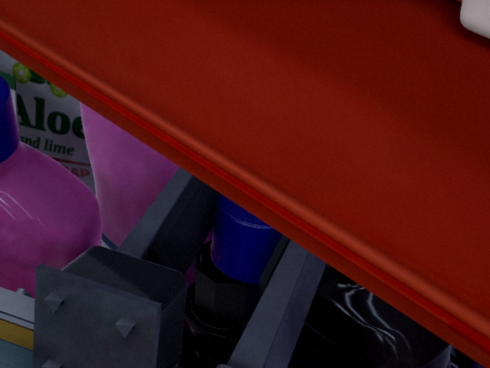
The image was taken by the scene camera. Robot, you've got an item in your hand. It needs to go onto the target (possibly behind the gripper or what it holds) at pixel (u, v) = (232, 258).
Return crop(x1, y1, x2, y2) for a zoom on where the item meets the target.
crop(160, 128, 400, 368)
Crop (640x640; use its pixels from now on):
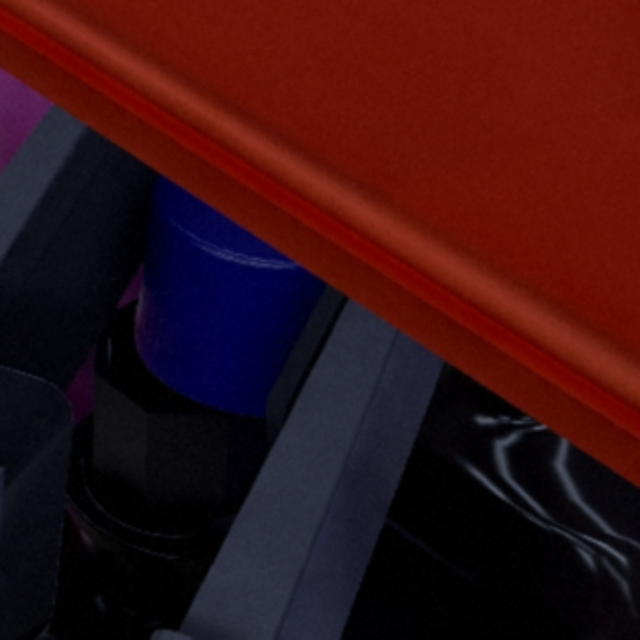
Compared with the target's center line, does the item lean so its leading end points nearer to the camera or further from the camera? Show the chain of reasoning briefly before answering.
If it were straight, the item would be seen about 49° from end-on
It's seen about 56° from end-on
Its back end leans 56 - 49 = 7° further from the camera, so its leading end points nearer to the camera
Answer: Nearer
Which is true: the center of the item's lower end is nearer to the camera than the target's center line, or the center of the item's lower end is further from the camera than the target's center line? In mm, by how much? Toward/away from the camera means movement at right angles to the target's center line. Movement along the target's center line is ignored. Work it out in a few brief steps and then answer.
Leading end at (263, 342), target at (192, 349)
Gap along the axis ≈ 4.2 mm
Pushed straight on, it lands at (261, 370)
Its miss has a component of 18.8 px nearer to the camera
Scale that way ≈ 5.9 px/mm
Offset = 18.8 / 5.9 = 3.2 mm
Answer: Nearer, 3.2 mm
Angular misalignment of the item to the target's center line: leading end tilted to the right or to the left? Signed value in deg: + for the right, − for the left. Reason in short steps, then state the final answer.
Leading end at (263, 342)
10 mm back along its center line: (270, 266)
If it were straight, that would be at (267, 271)
The difference has a component of 3.8 px to the right
At about 9.24 px/mm, that's 3.8 / 9.24 = 0.4 mm
Its back end leans asin(0.4 / 10) = 2° that way, so its leading end points to the left
Answer: -2
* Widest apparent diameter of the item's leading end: 258 px
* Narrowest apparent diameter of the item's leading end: 145 px
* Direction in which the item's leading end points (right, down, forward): [-0.08, 0.86, 0.50]
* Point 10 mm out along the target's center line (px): (195, 280)
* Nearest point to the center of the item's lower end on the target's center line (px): (193, 320)
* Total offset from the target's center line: 8.4 mm
